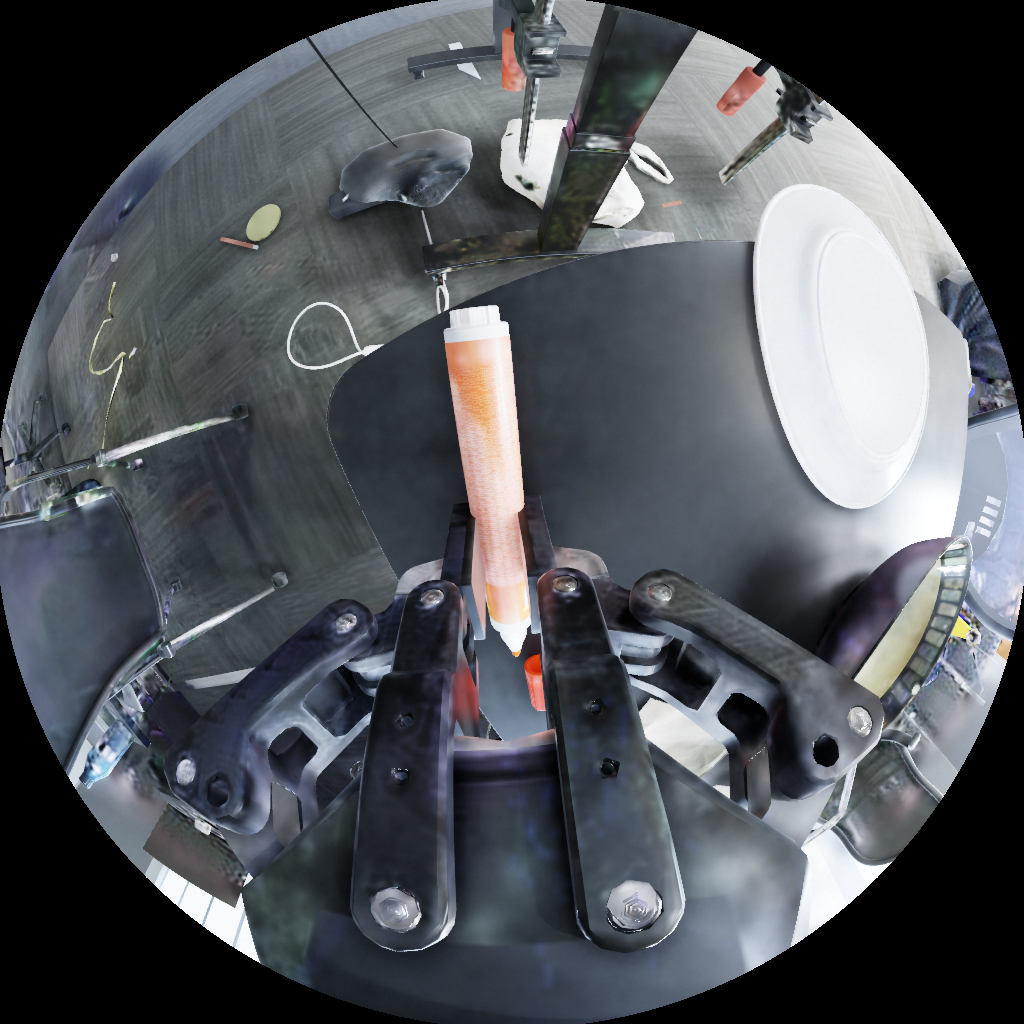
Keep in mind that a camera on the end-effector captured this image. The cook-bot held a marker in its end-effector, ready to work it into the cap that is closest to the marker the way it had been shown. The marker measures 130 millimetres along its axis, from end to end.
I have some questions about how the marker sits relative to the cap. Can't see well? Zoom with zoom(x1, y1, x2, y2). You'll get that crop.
zoom(440, 580, 560, 700)
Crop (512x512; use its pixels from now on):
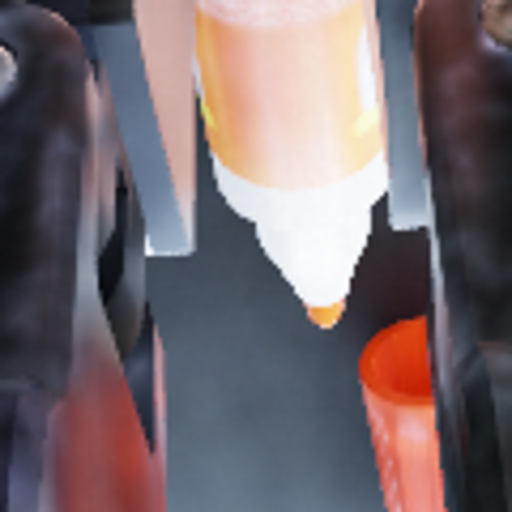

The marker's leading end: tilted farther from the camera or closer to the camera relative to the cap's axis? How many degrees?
Farther, 14 degrees

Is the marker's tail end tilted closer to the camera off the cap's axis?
Yes

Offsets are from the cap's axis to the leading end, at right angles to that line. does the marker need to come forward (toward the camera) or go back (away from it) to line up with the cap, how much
back, 3.5 mm

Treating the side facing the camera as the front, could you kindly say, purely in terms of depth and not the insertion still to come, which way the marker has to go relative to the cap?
Toward the back
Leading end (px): (327, 324)
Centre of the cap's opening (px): (426, 359)
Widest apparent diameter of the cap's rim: 107 px
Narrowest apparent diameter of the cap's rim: 70 px
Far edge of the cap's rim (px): (421, 325)
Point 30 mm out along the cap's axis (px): (406, 129)
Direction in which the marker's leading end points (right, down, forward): [0.09, 0.85, 0.53]
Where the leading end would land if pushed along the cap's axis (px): (336, 391)
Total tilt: 14 degrees
